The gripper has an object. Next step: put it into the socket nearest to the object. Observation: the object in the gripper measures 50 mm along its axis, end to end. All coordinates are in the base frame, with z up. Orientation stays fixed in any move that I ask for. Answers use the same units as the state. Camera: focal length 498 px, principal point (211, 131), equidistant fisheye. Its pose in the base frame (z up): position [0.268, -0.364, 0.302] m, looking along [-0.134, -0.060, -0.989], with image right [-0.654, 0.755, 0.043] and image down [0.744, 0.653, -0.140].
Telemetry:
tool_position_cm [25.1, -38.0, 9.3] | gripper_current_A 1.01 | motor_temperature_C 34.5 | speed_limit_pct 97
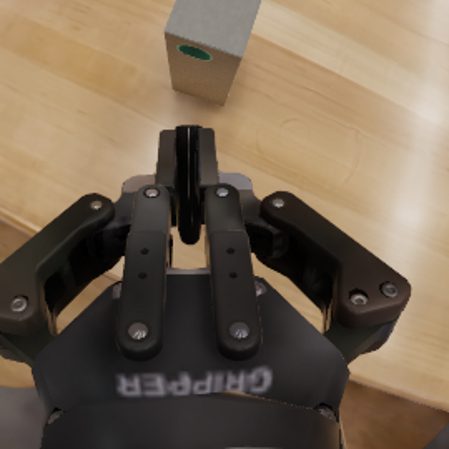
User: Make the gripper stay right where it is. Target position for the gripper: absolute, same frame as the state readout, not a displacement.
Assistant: [25.1, -38.0, 9.3]

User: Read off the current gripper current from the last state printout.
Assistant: 1.01 A
